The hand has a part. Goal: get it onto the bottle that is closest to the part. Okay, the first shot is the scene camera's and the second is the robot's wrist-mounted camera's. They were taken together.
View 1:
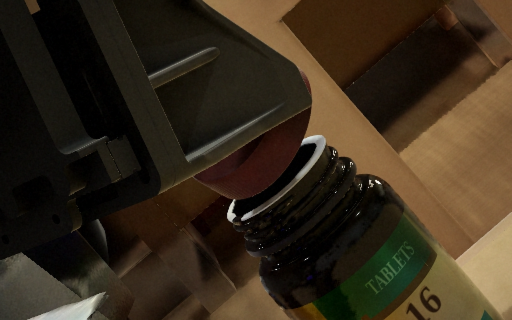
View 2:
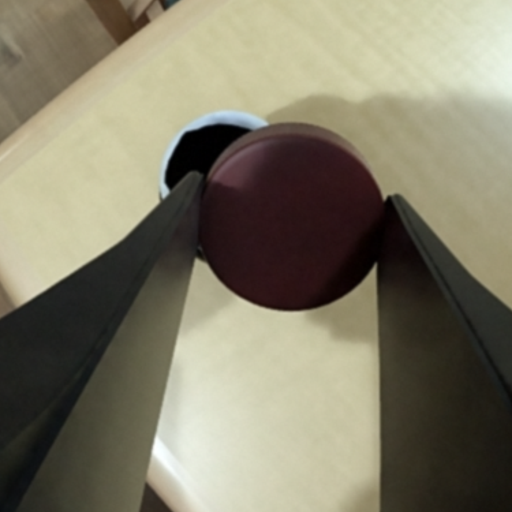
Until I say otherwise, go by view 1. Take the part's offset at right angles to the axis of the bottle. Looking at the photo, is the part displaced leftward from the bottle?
No

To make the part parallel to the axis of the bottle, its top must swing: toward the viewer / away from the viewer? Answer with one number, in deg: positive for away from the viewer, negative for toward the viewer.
21.7

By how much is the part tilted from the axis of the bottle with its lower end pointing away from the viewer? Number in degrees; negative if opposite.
21.7

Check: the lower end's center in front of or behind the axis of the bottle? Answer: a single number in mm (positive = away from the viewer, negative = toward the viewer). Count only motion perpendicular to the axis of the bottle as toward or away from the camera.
-19.7

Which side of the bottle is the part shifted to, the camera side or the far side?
The camera side, 19.7 mm.

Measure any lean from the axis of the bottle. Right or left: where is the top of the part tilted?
left

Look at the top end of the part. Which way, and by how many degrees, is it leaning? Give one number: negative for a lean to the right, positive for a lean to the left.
+17.0°

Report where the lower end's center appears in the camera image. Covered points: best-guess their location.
x=260, y=131

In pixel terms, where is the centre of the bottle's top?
x=275, y=177

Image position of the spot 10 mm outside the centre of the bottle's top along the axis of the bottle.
x=252, y=151

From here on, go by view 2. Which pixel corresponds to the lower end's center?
x=291, y=210

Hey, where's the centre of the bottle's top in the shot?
x=226, y=176

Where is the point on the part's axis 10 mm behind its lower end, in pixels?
x=291, y=226

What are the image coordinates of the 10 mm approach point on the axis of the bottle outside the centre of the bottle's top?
x=222, y=168

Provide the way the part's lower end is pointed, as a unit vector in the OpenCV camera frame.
[0.05, -0.21, 0.98]

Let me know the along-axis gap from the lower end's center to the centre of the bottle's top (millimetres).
17.8 mm

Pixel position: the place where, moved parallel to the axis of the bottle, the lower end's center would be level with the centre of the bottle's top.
x=291, y=220

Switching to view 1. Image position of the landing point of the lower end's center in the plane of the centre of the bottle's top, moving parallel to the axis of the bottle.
x=301, y=178
